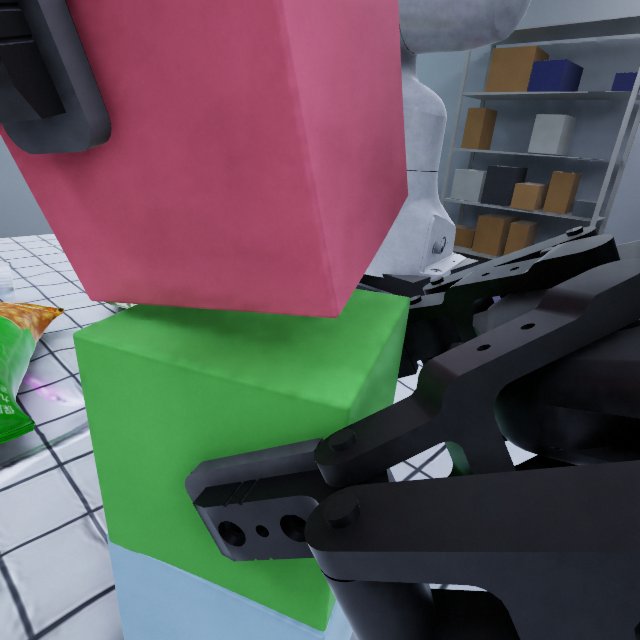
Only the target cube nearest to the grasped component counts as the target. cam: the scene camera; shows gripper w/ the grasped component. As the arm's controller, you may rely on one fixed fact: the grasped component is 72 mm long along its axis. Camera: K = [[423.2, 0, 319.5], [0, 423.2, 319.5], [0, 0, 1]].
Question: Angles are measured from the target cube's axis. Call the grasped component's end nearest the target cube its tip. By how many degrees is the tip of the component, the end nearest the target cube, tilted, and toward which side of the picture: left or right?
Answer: 15° to the right
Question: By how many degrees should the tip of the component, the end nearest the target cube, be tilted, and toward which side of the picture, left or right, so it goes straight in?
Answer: 15° to the left
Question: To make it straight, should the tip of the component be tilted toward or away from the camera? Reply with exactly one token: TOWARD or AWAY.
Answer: TOWARD
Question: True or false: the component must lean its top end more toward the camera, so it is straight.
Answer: False
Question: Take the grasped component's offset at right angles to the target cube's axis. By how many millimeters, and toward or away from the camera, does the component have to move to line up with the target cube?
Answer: 11 mm toward the camera.
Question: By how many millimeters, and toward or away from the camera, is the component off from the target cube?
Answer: 11 mm away from the camera.
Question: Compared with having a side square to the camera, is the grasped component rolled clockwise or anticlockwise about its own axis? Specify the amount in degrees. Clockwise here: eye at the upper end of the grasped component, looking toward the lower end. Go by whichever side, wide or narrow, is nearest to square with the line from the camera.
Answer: Clockwise, 34 degrees
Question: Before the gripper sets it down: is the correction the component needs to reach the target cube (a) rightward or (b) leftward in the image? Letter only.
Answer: a
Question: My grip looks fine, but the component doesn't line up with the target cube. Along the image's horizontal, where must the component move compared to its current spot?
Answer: To the right of it.
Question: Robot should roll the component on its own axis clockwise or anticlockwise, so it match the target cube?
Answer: anticlockwise
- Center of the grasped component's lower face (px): [265, 244]
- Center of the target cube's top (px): [270, 310]
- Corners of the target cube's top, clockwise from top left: [67, 331], [231, 263], [412, 295], [350, 407]
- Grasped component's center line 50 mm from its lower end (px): [212, 44]
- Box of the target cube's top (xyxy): [67, 263, 412, 407]
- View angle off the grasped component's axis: 68 degrees
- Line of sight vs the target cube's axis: 68 degrees
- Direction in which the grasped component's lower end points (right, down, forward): [0.18, 0.82, 0.54]
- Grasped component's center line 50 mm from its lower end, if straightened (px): [270, 45]
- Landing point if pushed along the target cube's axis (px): [264, 297]
